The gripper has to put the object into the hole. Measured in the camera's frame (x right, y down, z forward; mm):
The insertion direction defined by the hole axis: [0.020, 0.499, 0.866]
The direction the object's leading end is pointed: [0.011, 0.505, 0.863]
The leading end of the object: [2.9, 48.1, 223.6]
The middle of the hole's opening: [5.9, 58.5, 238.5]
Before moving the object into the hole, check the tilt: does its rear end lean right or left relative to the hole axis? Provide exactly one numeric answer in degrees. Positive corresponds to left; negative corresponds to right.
-1
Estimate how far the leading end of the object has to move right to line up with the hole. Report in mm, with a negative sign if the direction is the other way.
2.6
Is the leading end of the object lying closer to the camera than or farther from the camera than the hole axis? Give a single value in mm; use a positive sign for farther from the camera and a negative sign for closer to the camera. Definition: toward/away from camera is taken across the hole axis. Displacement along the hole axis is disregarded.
1.6
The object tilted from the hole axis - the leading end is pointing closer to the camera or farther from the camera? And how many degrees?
0 degrees
